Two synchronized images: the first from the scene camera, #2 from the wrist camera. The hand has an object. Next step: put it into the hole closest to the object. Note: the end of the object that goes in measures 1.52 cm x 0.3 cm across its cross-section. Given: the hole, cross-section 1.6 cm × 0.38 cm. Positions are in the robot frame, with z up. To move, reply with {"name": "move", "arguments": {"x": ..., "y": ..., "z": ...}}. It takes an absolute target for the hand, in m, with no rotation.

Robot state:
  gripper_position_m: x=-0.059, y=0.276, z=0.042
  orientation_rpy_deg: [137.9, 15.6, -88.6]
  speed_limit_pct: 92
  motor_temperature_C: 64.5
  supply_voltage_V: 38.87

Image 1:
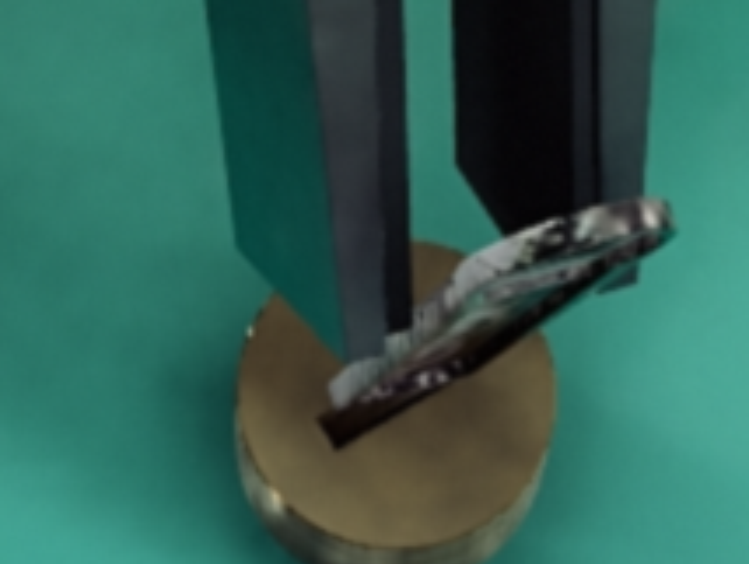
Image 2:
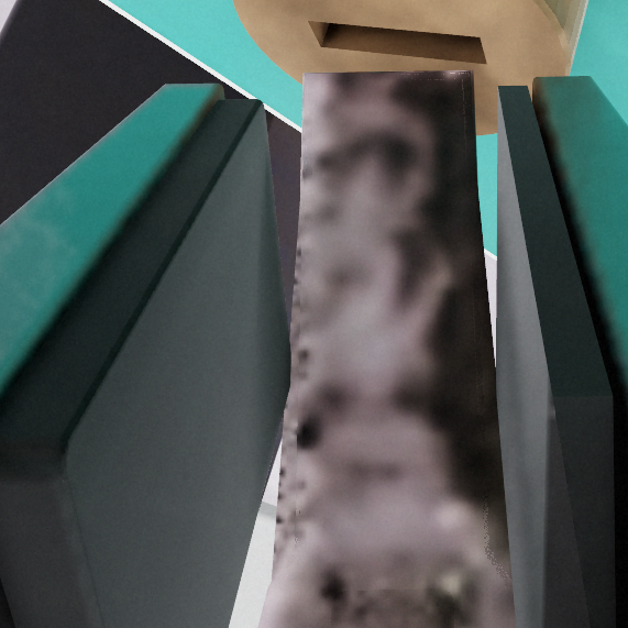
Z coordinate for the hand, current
0.042

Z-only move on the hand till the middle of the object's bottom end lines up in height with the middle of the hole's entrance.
{"name": "move", "arguments": {"x": -0.059, "y": 0.276, "z": 0.038}}
